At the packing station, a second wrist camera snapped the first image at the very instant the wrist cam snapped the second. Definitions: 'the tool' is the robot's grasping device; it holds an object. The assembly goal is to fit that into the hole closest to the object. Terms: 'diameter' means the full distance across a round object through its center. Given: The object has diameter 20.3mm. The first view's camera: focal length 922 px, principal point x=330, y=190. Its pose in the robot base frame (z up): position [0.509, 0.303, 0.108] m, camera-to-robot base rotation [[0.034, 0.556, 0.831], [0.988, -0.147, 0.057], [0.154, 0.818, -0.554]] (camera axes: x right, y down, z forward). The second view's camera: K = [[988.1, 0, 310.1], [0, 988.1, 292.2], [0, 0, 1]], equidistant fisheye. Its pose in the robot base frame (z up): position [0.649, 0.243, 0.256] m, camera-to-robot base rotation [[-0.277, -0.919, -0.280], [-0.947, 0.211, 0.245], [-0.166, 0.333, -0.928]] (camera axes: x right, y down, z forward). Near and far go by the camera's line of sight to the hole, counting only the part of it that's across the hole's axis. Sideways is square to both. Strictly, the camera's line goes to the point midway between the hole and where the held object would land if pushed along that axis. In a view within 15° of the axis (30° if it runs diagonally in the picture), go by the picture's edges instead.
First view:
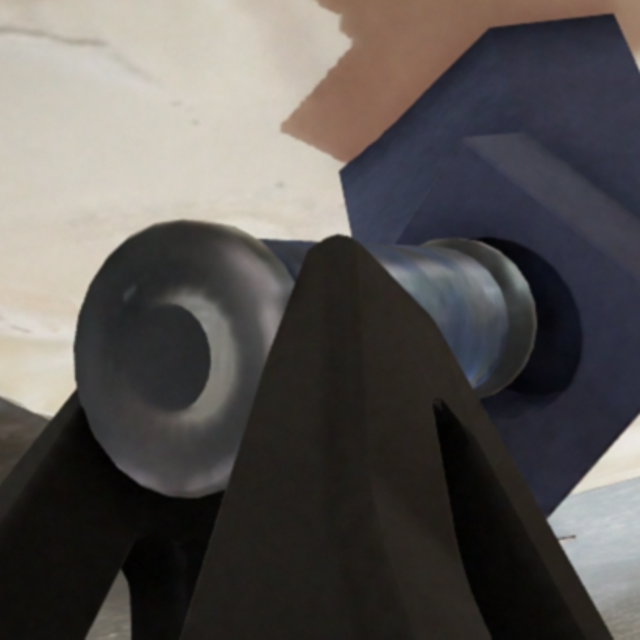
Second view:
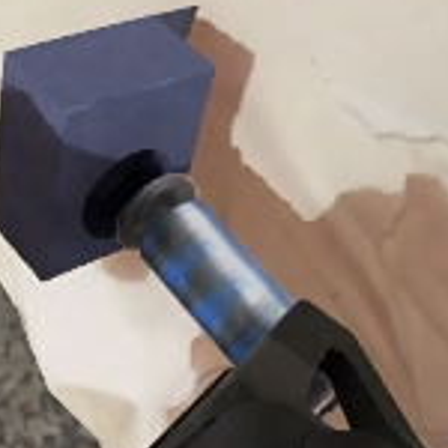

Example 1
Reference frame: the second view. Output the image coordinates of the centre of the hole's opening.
x=127, y=195
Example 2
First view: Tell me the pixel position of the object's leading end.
x=461, y=318
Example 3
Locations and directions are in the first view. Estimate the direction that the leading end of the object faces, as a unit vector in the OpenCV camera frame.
[0.49, 0.07, 0.87]
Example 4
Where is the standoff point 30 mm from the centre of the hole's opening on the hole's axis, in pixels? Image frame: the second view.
x=214, y=282
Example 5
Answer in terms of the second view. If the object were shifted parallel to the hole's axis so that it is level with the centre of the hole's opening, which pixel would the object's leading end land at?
x=137, y=192
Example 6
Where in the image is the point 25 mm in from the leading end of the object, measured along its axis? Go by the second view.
x=223, y=288
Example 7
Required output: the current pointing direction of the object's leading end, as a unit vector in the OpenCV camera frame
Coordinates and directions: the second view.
[-0.66, -0.72, 0.23]
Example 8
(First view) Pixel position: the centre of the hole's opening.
x=491, y=328
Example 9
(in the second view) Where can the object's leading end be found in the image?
x=150, y=205
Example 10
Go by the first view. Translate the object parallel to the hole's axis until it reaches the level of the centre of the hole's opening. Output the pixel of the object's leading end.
x=476, y=311
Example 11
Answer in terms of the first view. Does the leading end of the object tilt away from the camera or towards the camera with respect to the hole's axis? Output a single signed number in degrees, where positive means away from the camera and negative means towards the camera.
7
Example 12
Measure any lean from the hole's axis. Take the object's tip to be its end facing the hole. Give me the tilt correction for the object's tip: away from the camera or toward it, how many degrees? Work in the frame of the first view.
Toward the camera, 7°
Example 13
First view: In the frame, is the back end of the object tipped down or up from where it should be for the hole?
up
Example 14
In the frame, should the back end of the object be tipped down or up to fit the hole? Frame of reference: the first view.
down
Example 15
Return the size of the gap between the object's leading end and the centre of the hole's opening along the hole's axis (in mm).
4.8
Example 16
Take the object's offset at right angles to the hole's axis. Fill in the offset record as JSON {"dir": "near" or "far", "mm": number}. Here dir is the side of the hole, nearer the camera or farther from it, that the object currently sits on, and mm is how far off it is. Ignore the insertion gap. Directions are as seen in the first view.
{"dir": "far", "mm": 0.8}
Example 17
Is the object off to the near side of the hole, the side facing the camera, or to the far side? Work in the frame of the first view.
far
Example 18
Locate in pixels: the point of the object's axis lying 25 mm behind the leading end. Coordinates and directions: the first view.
x=372, y=330
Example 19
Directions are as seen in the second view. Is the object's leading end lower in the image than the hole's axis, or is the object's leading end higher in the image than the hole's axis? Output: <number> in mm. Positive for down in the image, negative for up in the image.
-2.0
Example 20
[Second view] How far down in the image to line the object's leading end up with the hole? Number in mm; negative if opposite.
2.0
